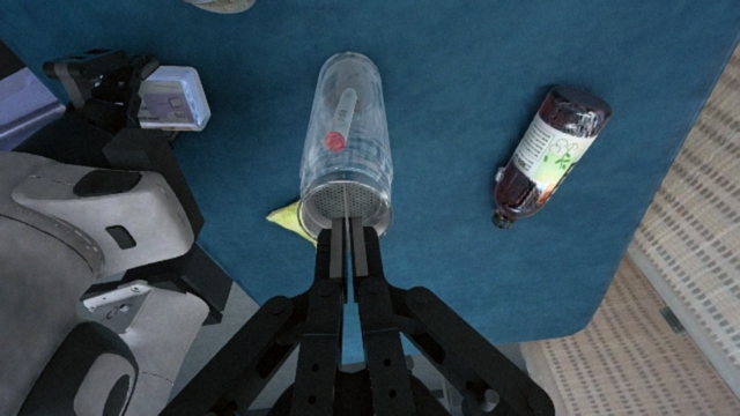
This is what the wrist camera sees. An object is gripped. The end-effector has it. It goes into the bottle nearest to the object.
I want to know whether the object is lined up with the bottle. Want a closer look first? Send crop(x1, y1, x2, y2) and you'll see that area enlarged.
crop(250, 50, 450, 250)
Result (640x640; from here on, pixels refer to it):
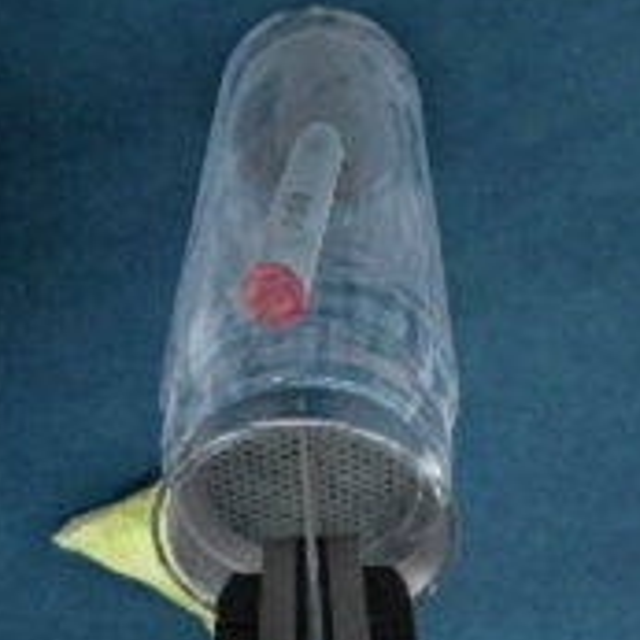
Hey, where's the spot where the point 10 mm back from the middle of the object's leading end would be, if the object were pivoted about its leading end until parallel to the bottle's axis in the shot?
(308, 526)
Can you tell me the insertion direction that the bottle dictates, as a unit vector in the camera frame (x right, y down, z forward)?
[-0.03, -0.70, 0.71]
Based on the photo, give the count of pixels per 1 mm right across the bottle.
4.9
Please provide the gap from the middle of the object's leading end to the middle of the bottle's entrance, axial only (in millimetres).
23 mm
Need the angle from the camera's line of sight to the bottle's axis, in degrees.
44 degrees
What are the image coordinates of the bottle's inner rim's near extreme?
(310, 385)
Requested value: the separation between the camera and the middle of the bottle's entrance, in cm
21.1 cm
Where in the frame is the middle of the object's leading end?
(310, 485)
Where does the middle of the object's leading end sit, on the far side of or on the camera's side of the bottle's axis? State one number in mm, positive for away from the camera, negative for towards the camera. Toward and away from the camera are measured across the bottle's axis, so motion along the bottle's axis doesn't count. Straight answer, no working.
-22
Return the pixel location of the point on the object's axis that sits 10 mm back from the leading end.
(307, 525)
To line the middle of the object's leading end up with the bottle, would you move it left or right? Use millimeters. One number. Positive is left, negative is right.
+1
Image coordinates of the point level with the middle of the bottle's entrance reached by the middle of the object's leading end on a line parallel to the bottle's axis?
(312, 403)
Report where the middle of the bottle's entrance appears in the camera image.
(307, 489)
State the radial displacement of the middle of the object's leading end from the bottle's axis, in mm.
22 mm
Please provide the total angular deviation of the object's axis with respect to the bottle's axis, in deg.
1 degree
